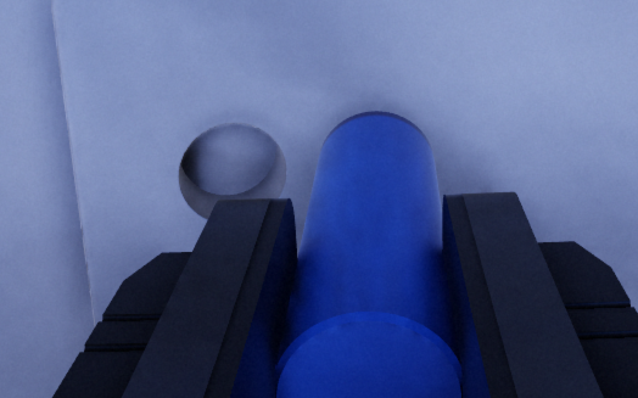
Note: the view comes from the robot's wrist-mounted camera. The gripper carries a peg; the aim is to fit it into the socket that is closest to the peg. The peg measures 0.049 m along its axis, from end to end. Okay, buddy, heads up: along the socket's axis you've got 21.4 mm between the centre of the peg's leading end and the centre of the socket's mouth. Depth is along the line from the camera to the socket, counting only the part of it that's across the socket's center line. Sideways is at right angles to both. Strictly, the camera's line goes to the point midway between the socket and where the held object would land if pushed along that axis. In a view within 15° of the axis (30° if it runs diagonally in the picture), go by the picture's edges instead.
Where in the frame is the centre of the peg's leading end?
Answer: (376, 165)
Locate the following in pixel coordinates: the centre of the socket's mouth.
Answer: (233, 174)
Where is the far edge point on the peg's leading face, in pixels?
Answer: (397, 214)
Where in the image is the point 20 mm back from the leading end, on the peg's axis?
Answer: (374, 232)
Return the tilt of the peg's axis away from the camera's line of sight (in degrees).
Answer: 22.6°
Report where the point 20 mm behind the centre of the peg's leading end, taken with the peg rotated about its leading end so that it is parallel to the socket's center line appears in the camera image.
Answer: (417, 218)
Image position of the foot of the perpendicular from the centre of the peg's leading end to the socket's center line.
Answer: (244, 225)
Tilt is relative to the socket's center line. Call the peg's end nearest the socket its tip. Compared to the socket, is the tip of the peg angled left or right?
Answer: Right.
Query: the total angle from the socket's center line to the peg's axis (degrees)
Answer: 14.6°
